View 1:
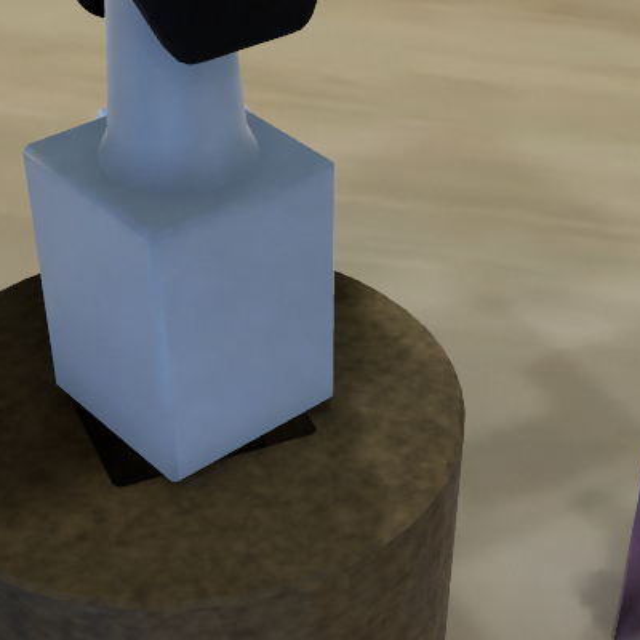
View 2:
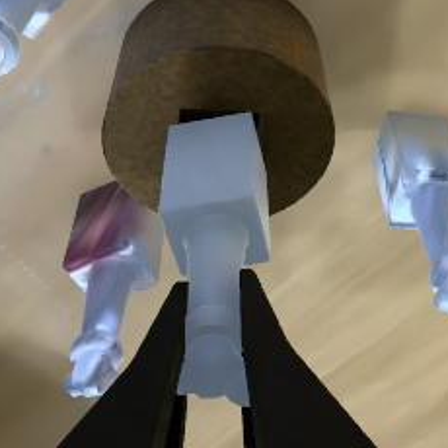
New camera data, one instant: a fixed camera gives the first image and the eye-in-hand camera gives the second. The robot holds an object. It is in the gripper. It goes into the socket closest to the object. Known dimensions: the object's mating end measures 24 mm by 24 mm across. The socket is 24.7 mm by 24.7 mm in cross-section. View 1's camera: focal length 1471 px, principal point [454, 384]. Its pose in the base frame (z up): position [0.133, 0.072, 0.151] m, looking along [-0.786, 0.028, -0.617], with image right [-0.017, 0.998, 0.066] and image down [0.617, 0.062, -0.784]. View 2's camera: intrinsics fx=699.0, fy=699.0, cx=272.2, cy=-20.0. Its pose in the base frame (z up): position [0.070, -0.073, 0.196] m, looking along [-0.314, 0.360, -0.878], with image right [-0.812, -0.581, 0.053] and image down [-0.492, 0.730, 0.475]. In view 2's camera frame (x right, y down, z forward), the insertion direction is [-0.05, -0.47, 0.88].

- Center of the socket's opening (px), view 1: [183, 397]
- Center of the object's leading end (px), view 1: [195, 392]
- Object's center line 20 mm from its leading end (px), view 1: [186, 253]
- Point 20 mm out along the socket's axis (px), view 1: [174, 258]
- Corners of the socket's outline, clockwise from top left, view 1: [52, 364], [242, 318], [319, 432], [115, 489]
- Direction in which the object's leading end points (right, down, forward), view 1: [-0.06, 0.78, 0.63]
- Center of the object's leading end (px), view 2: [218, 149]
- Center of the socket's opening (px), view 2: [219, 144]
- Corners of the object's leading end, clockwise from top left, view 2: [168, 124], [251, 110], [266, 172], [188, 186]
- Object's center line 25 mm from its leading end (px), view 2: [216, 214]
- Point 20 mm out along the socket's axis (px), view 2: [218, 195]
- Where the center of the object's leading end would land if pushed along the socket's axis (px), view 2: [218, 148]
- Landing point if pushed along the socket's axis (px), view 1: [196, 395]

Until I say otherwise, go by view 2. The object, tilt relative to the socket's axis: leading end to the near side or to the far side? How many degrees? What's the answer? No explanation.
1° to the far side

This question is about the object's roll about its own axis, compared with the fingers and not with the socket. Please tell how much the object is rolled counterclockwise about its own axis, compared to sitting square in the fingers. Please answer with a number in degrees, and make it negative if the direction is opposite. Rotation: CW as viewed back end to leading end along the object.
12

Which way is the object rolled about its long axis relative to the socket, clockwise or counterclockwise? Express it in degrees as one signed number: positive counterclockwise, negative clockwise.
17

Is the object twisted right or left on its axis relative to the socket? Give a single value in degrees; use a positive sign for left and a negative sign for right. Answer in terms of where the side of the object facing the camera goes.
17

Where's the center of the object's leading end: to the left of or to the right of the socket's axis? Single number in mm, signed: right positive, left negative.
-0.2

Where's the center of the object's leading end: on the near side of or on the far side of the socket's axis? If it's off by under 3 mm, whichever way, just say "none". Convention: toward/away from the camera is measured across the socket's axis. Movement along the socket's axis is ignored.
none

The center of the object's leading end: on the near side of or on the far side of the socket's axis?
Far side
